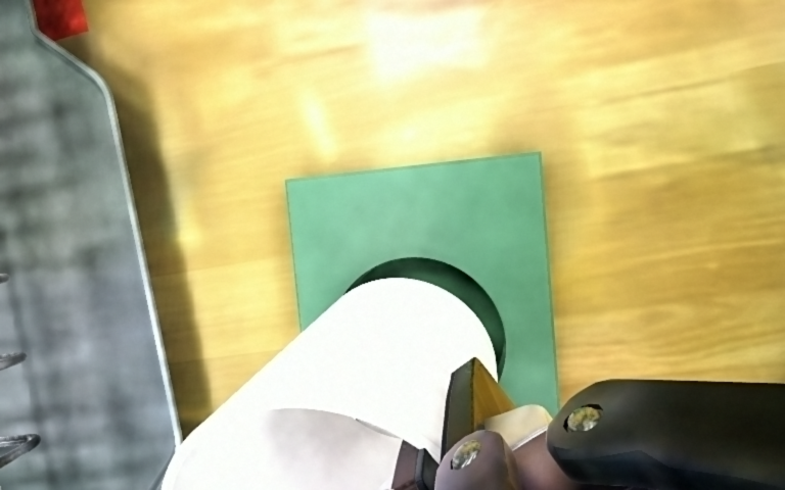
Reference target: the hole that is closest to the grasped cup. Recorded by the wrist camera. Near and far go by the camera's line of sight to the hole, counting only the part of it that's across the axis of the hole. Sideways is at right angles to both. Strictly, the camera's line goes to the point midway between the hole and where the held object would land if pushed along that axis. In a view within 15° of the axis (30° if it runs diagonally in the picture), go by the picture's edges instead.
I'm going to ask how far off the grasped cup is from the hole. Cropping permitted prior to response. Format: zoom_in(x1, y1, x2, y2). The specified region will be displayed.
zoom_in(220, 70, 640, 490)
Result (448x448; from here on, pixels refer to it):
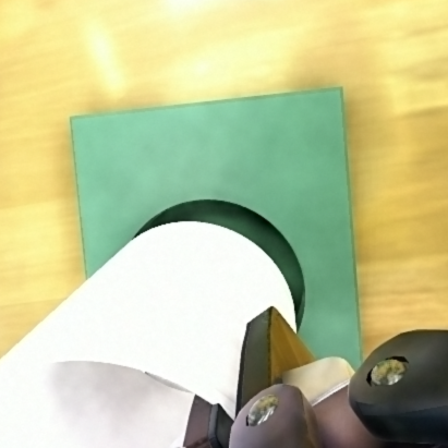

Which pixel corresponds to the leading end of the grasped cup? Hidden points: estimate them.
(195, 311)

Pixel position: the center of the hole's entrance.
(208, 293)

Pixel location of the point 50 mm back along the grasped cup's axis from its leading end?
(157, 409)

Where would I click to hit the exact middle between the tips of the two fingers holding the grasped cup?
(266, 369)

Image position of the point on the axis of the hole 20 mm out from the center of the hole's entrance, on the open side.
(200, 309)

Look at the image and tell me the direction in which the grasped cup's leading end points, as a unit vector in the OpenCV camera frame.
[0.21, -0.25, 0.95]

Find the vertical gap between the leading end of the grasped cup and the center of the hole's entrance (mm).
15.7 mm

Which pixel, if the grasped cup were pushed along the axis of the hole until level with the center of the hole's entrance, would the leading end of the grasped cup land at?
(202, 298)

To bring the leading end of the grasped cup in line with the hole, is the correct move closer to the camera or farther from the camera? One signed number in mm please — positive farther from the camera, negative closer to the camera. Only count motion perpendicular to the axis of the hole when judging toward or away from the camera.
-2.9

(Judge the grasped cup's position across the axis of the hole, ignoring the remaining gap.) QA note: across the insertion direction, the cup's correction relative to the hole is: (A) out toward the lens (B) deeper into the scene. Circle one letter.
A

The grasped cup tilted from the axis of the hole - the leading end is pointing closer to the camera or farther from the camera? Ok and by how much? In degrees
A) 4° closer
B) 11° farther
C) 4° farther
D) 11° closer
D

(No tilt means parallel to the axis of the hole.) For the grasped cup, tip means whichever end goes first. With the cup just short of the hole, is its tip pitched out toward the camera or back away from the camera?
Out toward the camera
